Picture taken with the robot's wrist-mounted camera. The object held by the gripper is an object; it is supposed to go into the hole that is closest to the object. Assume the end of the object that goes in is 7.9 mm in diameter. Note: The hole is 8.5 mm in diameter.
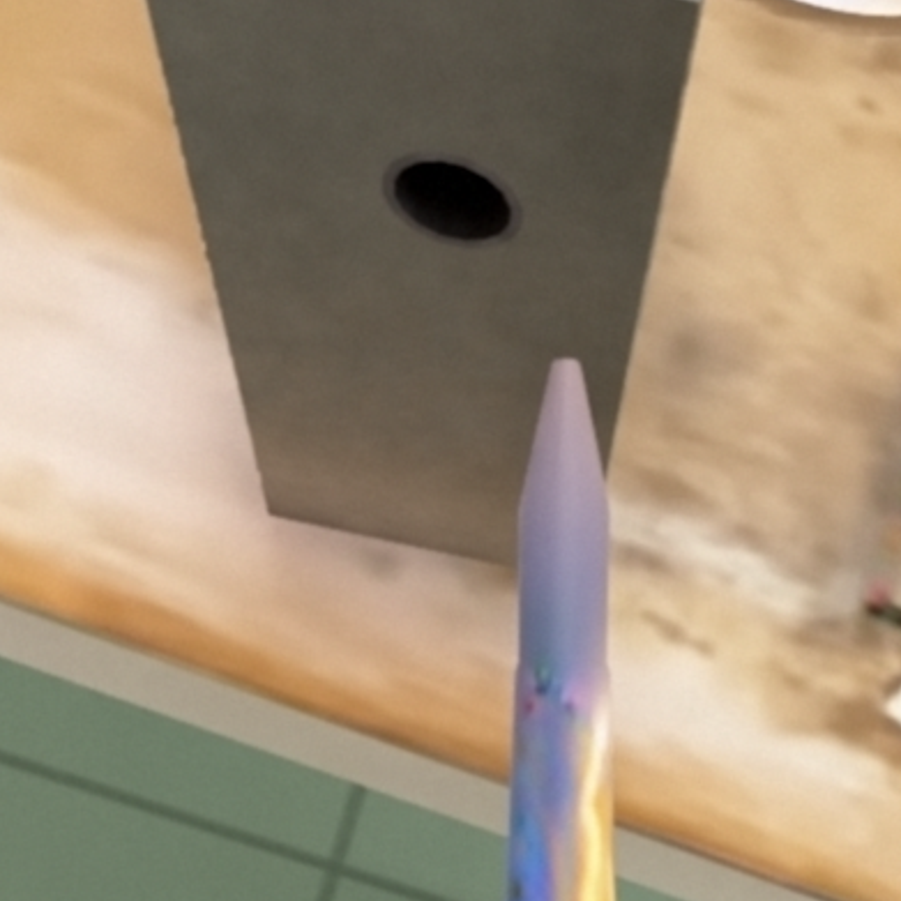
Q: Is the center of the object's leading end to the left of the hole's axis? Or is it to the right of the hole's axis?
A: Right

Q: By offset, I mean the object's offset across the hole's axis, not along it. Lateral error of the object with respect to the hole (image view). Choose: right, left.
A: Right

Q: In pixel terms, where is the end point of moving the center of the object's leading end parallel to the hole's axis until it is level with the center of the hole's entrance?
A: (586, 252)

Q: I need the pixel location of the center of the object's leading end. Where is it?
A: (565, 362)

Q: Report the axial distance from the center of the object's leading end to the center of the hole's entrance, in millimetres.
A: 8.6 mm

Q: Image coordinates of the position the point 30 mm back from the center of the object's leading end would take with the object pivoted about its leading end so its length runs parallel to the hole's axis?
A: (492, 758)

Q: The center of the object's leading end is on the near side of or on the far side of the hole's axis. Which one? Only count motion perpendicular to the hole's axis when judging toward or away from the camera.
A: Far side

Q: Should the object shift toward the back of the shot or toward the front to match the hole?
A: Toward the front

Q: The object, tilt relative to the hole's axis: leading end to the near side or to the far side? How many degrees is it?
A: Near side, 13.5°

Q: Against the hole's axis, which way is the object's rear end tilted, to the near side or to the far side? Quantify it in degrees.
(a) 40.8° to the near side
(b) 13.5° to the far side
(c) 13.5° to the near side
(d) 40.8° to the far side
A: b

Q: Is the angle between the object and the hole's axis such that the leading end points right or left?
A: Left

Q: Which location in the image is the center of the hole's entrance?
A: (452, 202)

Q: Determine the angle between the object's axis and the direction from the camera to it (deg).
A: 75.0°

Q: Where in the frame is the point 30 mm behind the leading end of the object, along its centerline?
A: (562, 783)

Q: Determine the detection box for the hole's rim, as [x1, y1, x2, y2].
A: [393, 161, 510, 240]

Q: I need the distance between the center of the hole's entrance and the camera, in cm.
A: 13.9 cm

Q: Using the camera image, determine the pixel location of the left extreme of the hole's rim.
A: (392, 185)
